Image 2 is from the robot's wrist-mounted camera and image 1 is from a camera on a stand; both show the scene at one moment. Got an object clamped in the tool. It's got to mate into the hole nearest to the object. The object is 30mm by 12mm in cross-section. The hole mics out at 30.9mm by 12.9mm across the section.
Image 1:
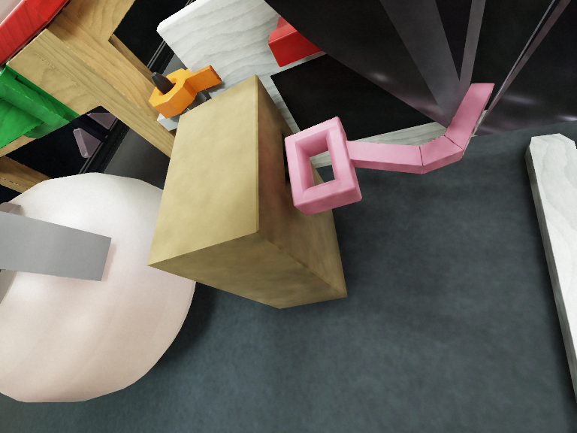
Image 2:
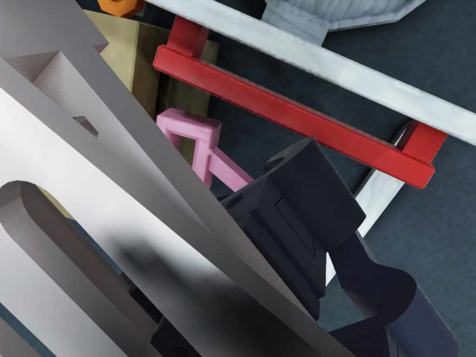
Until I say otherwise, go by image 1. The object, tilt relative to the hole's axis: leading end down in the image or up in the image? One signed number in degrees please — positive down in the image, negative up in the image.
-1
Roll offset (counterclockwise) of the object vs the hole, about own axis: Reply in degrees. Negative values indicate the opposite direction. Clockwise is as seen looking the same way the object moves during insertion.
9
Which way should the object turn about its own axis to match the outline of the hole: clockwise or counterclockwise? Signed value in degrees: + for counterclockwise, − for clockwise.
-9
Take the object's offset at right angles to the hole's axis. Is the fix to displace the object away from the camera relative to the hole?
Yes
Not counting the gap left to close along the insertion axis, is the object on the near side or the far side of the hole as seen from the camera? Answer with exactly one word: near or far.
near
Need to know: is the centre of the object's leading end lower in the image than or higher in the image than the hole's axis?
lower
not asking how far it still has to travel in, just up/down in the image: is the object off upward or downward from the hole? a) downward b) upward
a
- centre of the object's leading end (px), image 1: (294, 176)
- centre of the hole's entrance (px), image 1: (290, 165)
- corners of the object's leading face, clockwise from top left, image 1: (283, 136), (295, 152), (305, 217), (292, 207)
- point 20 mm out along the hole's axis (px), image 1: (333, 149)
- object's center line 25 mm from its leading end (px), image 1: (358, 154)
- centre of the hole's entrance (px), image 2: (162, 108)
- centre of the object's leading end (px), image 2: (159, 146)
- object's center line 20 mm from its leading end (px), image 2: (207, 160)
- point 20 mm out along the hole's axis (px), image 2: (208, 120)
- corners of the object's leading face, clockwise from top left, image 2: (155, 114), (169, 106), (162, 173), (149, 185)
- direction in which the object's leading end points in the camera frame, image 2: [-0.95, -0.28, 0.14]
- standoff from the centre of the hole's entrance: 4.4 mm
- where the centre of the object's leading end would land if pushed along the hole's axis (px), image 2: (149, 143)
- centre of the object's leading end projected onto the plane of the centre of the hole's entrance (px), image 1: (284, 180)
